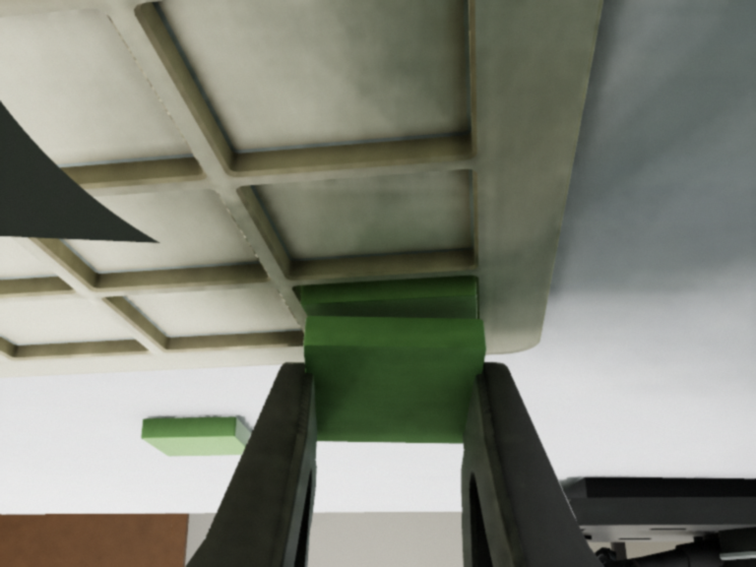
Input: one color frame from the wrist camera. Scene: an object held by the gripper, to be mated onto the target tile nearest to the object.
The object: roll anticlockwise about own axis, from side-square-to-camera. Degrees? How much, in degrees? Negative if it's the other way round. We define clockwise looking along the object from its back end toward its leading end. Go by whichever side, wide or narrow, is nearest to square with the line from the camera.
-1.9
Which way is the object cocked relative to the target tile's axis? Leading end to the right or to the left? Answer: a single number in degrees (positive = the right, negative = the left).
0.6
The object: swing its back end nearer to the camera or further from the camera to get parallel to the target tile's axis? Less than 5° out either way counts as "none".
Further
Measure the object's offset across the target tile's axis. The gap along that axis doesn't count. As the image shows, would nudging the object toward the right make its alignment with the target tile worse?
No
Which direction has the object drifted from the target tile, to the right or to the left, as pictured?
It has drifted to the left.
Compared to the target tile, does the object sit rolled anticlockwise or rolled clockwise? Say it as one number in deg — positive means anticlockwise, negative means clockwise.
-8.2
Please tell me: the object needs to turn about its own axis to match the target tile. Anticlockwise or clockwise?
Anticlockwise
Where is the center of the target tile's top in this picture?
(396, 329)
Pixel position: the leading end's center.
(392, 369)
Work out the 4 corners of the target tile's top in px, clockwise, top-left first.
(298, 304), (477, 294), (479, 351), (330, 358)
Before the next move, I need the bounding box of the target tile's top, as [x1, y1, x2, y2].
[298, 294, 479, 358]
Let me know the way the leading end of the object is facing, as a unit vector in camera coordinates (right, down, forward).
[0.01, -0.74, 0.67]
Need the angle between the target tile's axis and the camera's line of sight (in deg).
70.3
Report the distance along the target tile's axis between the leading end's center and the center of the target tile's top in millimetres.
6.4 mm
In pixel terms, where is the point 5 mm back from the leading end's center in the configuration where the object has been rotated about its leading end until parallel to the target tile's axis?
(392, 401)
